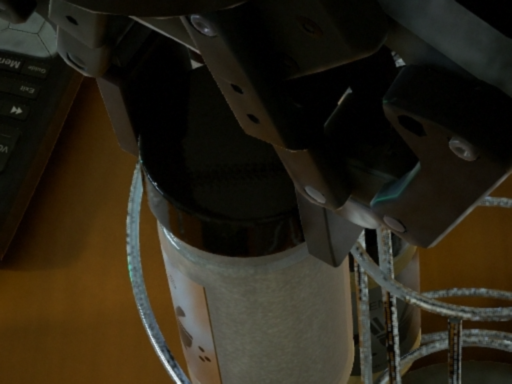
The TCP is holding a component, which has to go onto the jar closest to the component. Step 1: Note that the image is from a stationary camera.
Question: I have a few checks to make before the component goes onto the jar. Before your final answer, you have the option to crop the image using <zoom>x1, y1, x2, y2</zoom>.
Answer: <zoom>90, 40, 390, 340</zoom>
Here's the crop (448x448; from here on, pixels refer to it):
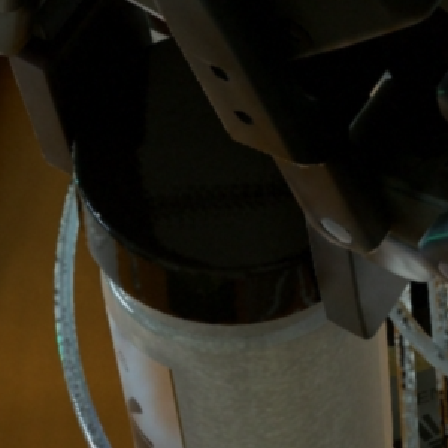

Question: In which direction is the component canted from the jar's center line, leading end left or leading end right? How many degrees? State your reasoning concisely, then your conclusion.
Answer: Leading end at [231, 197]
10 mm back along its center line: [230, 156]
If it were straight, that would be at [225, 156]
The difference has a component of 5.2 px right
At about 6.98 px/mm, that's 5.2 / 6.98 = 0.7 mm
Its upper end leans asin(0.7 / 10) = 4° that way, so its leading end points left
=> left, 4 degrees
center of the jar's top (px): [235, 227]
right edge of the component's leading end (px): [384, 181]
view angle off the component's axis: 36 degrees
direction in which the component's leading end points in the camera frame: [0.01, 0.59, 0.81]
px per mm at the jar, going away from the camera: 5.4
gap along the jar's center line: 8.3 mm
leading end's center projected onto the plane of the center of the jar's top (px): [236, 230]
